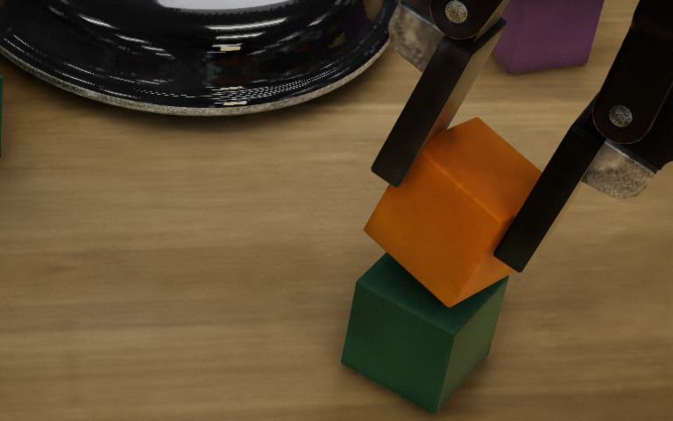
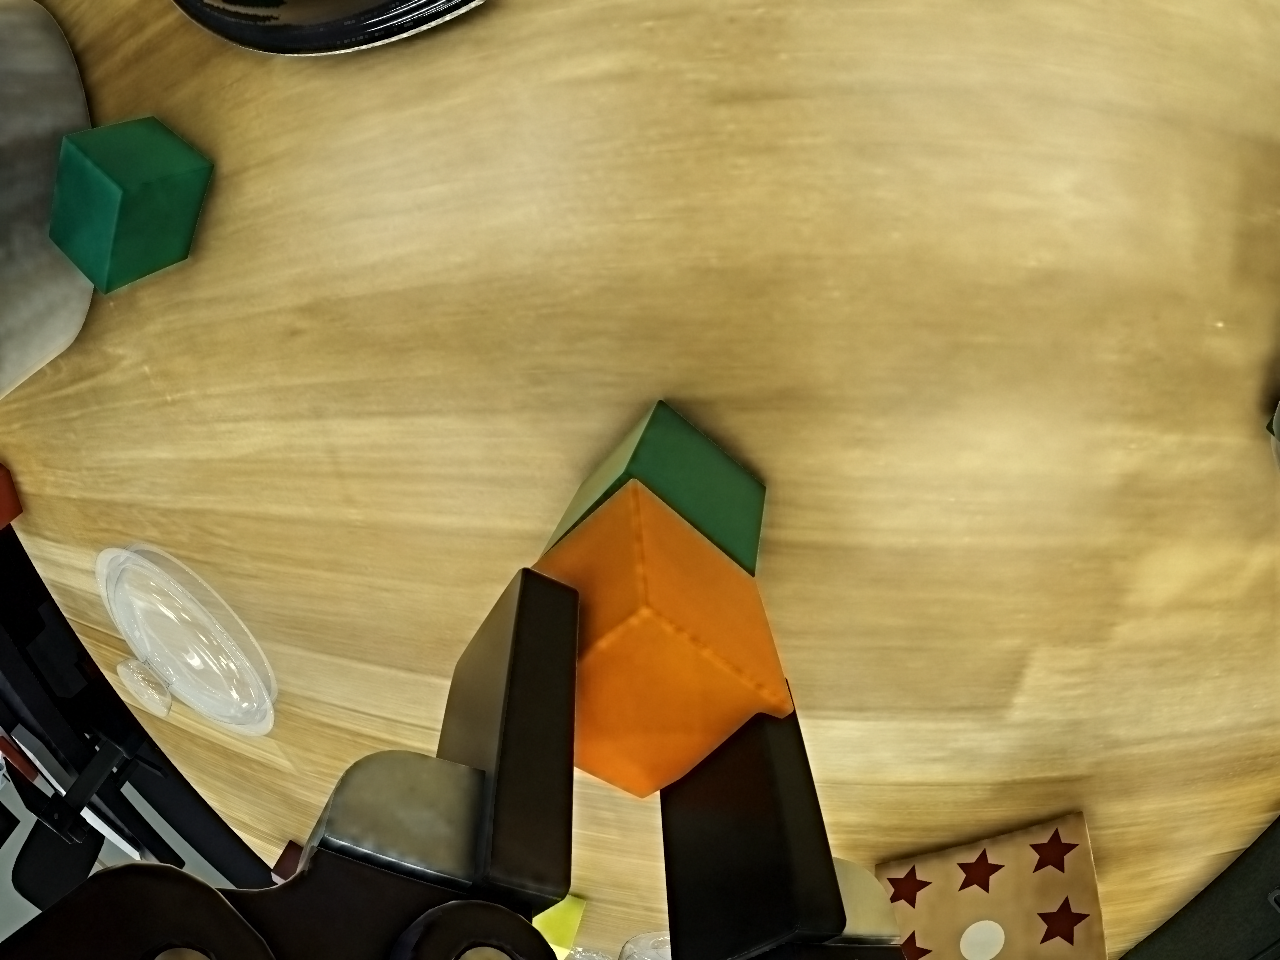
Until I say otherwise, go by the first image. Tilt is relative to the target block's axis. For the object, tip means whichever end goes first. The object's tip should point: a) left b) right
b

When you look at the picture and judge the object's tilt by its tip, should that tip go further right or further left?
The tip should go further right.

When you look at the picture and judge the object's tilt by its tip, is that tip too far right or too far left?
The tip is too far left.

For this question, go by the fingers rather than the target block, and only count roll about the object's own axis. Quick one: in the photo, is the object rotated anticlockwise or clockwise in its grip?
It's rotated clockwise in its grip.

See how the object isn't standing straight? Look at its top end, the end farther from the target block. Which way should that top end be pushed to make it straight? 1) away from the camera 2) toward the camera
2

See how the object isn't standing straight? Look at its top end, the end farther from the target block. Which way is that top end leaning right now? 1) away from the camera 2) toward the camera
1

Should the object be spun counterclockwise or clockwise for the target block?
Counterclockwise

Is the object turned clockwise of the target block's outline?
Yes.

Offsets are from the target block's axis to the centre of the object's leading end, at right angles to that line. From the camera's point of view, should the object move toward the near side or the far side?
Toward the near side.

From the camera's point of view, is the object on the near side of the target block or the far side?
The far side.
